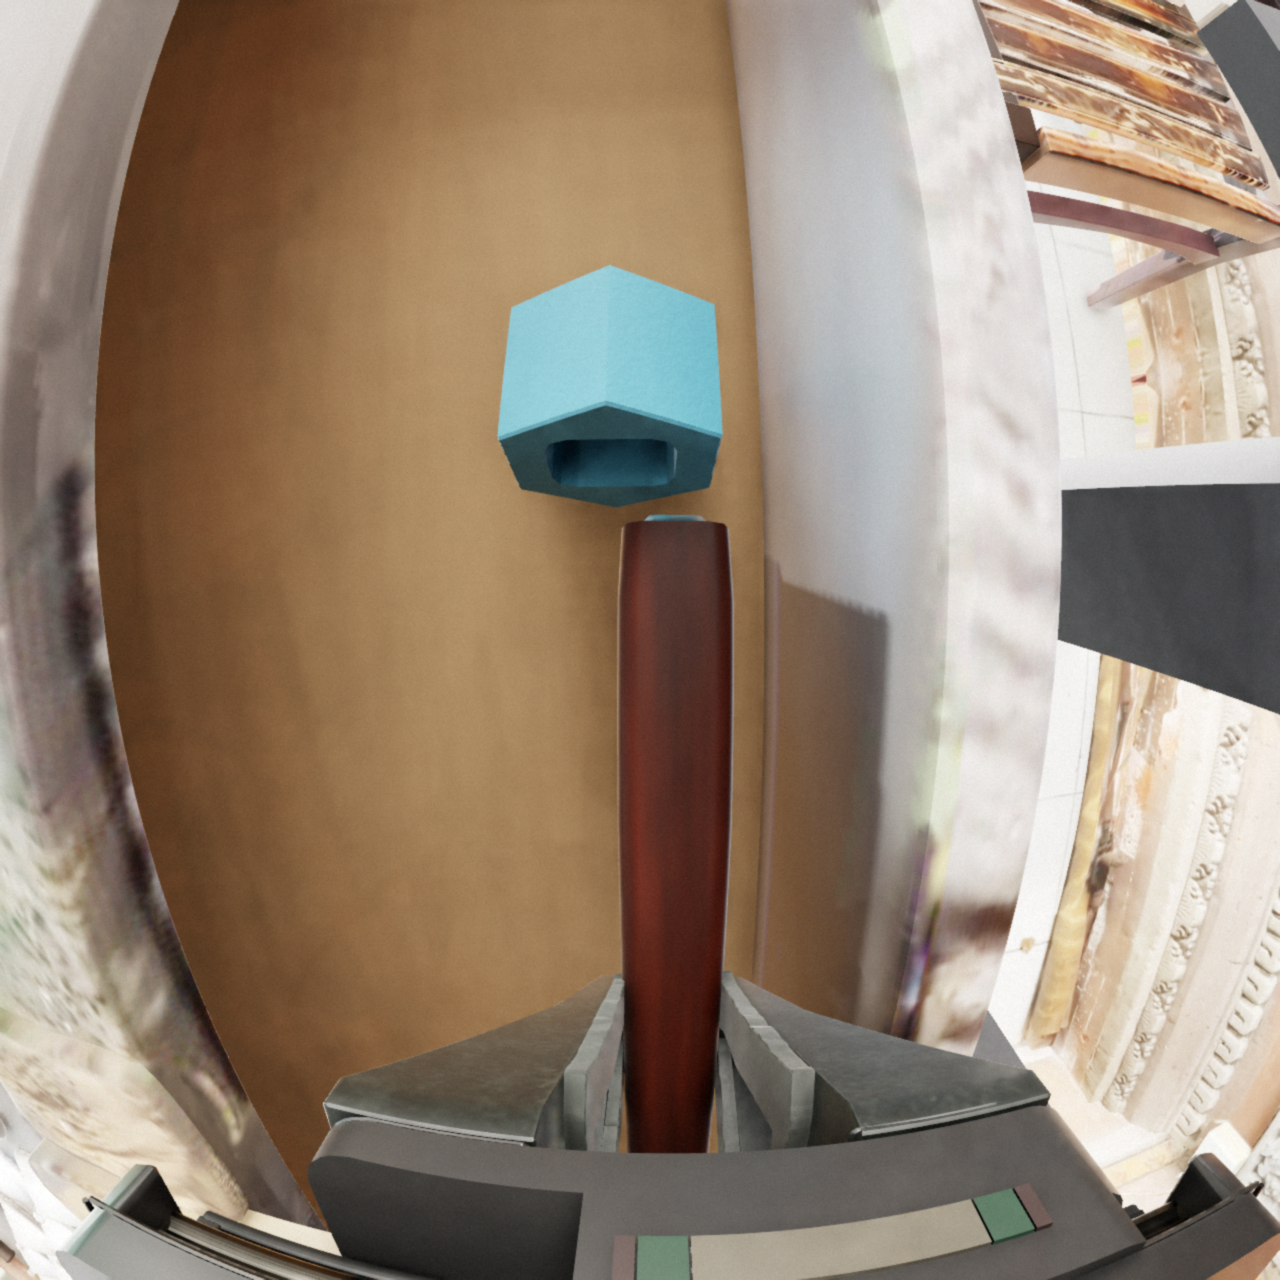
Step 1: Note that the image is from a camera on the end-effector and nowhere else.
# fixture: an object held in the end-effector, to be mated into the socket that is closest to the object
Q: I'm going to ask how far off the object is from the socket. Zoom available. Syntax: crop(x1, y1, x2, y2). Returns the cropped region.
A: crop(390, 240, 1060, 910)
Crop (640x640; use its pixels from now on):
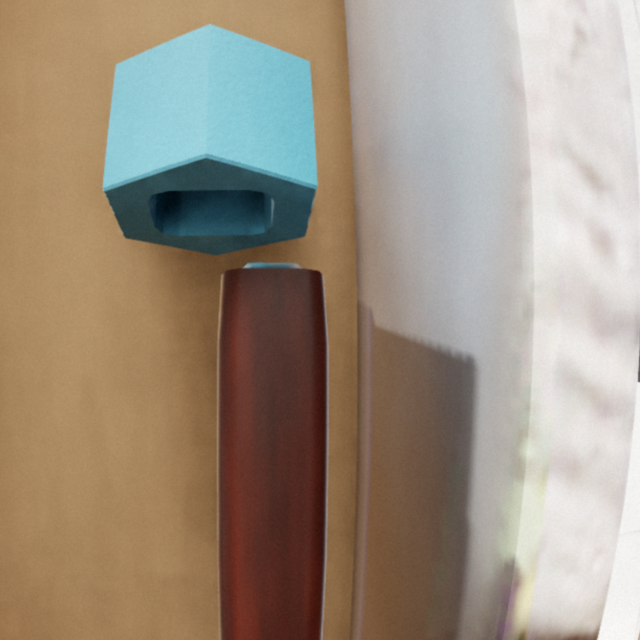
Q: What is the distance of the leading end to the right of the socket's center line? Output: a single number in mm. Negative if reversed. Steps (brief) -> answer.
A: Leading end at [271, 269], socket at [211, 214]
Gap along the axis ≈ 8.4 mm
Pushed straight in, it lands at [271, 231]
Its miss has a component of 59.3 px to the right
Scale that way ≈ 4.97 px/mm
Offset = 59.3 / 4.97 = 11.9 mm
=> 11.9
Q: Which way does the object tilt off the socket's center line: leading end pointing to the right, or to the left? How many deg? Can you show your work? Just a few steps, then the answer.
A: Leading end at [271, 269]
50 mm back along its center line: [271, 520]
If it were straight, that would be at [273, 520]
The difference has a component of 2.6 px to the left
At about 5.25 px/mm, that's 2.6 / 5.25 = 0.5 mm
Its back end leans asin(0.5 / 50) = 1° that way, so its leading end points to the right
=> 1° right
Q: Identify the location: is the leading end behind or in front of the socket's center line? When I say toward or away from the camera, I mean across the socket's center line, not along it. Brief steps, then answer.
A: Leading end at [271, 269], socket at [211, 214]
Gap along the axis ≈ 8.4 mm
Pushed straight in, it lands at [271, 231]
Its miss has a component of 17.2 px away from the viewer
Scale that way ≈ 2.04 px/mm
Offset = 17.2 / 2.04 = 8.4 mm
=> behind
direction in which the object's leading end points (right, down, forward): [0.01, -0.98, 0.18]
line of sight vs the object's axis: 69°
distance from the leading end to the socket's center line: 14.6 mm
